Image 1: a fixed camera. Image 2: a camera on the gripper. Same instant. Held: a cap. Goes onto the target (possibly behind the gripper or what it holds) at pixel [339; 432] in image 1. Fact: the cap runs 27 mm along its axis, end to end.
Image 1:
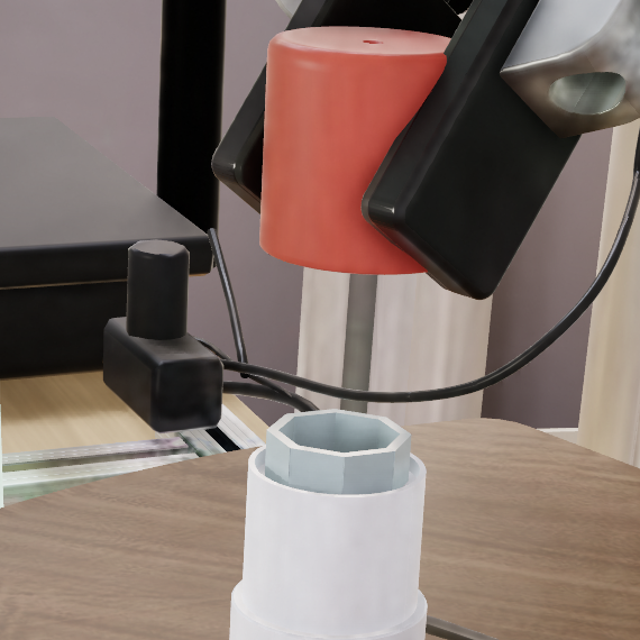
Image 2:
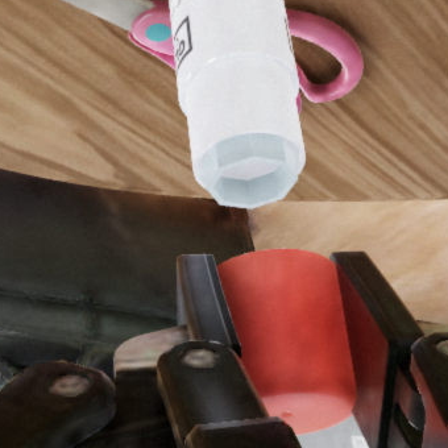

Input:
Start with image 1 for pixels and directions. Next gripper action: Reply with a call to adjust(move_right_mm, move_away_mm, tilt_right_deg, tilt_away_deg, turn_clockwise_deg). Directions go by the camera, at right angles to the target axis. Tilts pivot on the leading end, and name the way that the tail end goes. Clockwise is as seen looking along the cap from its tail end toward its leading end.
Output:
adjust(-1.7, -1.3, 1, 0, 0)
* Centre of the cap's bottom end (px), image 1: (363, 249)
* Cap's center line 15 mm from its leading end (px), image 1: (368, 132)
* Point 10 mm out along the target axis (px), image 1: (343, 359)
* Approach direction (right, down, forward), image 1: [-0.07, 0.94, 0.32]
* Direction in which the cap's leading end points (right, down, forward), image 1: [-0.06, 0.95, 0.32]
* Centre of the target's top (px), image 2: (251, 183)
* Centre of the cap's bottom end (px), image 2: (269, 283)
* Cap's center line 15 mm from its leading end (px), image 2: (279, 355)
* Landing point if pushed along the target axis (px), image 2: (254, 177)
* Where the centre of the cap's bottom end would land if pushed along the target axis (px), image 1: (352, 429)

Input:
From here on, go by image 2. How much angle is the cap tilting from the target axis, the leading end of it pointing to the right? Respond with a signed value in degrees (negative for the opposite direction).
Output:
+1
